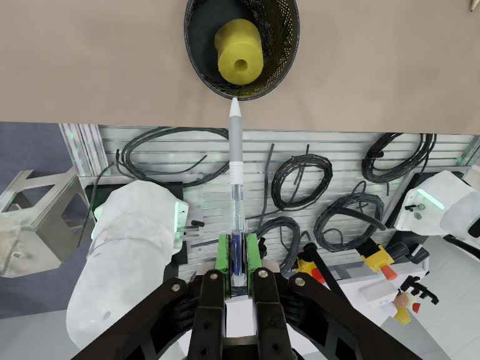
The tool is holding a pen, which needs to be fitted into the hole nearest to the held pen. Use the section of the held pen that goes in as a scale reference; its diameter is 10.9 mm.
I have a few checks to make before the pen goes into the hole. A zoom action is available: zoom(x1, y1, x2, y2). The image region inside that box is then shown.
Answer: zoom(170, 0, 310, 140)
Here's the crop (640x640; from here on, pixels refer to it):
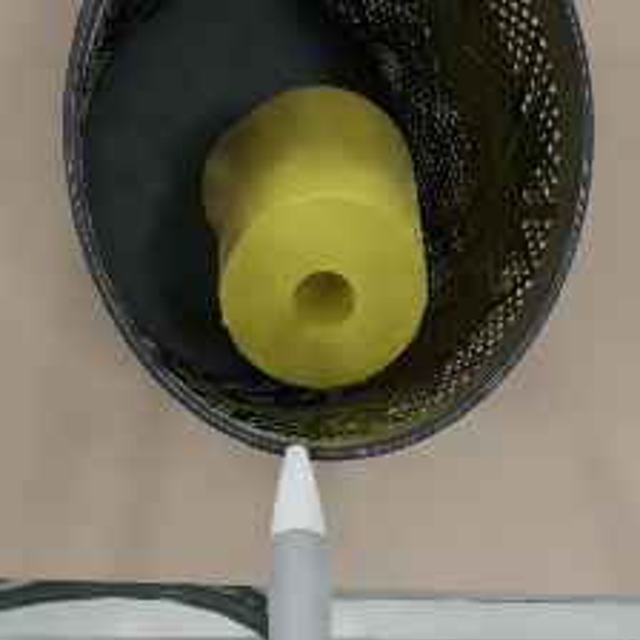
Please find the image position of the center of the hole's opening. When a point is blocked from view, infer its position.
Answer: x=323, y=301
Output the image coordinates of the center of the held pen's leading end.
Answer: x=296, y=448
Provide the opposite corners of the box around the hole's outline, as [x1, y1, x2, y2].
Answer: [292, 271, 355, 329]
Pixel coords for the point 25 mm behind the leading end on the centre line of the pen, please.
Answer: x=299, y=593
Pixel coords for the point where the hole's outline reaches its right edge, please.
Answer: x=355, y=299
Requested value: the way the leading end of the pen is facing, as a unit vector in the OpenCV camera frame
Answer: [-0.02, -1.00, 0.04]
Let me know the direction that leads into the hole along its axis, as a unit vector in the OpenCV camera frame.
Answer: [-0.04, -0.90, 0.43]
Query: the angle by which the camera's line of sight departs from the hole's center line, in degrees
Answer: 35.9°
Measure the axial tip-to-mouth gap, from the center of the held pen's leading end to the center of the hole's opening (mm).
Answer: 41.1 mm
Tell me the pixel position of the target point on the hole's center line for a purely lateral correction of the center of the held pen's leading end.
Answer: x=333, y=459
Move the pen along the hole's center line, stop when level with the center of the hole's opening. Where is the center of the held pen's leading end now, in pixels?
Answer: x=290, y=289
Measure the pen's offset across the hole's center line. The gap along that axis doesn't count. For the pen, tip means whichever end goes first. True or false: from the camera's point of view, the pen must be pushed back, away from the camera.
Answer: True
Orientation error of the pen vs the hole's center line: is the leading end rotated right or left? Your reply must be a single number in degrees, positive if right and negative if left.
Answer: 1.4
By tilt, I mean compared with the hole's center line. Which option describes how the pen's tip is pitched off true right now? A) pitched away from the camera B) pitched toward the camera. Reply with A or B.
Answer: B
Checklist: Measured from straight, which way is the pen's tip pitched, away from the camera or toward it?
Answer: The tip is pitched 22.8° toward the camera.
